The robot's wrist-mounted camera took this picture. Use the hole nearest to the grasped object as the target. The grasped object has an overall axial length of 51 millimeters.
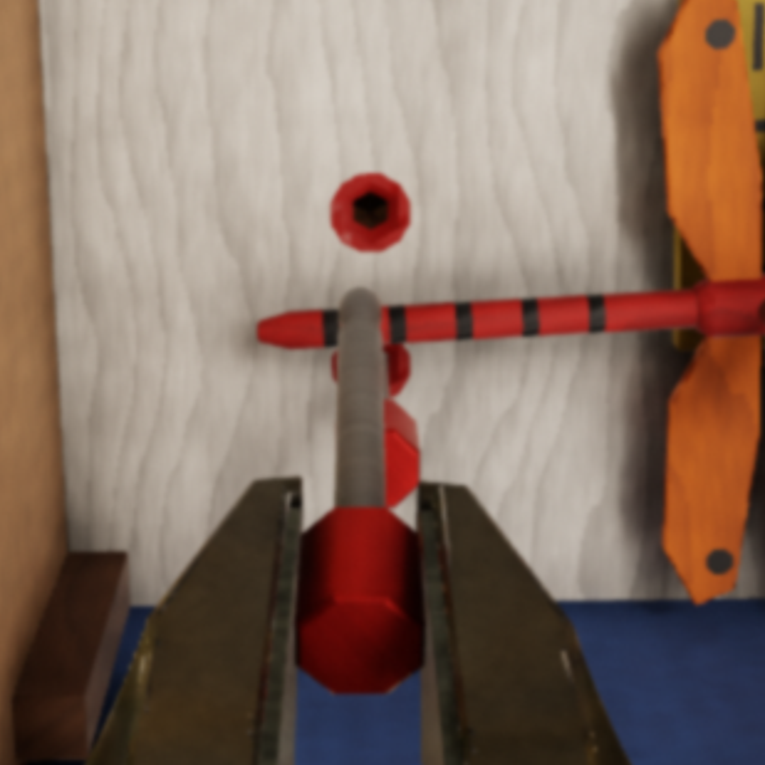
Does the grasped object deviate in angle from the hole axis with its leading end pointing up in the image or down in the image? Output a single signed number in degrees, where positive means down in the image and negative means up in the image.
-13.9
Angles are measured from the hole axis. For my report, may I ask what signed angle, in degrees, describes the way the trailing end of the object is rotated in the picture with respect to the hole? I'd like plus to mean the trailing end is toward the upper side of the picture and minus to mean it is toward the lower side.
-13.9°
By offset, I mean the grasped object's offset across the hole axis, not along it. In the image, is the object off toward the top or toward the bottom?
Top
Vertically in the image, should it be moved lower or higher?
Lower
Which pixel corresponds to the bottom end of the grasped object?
(360, 293)
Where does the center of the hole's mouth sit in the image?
(370, 213)
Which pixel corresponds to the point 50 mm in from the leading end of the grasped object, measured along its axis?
(359, 640)
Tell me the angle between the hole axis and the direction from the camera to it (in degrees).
12.1°
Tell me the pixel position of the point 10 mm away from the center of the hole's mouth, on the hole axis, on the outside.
(372, 230)
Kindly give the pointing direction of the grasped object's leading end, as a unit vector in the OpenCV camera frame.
[0.00, -0.48, 0.88]
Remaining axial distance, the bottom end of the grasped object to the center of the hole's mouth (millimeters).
Hard to tell from nearly end-on: roughly 41 to 63 mm. A look from the side would settle it.
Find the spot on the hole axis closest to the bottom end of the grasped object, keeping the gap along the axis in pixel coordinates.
(380, 323)
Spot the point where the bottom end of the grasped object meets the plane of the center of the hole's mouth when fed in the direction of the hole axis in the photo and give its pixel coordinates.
(355, 189)
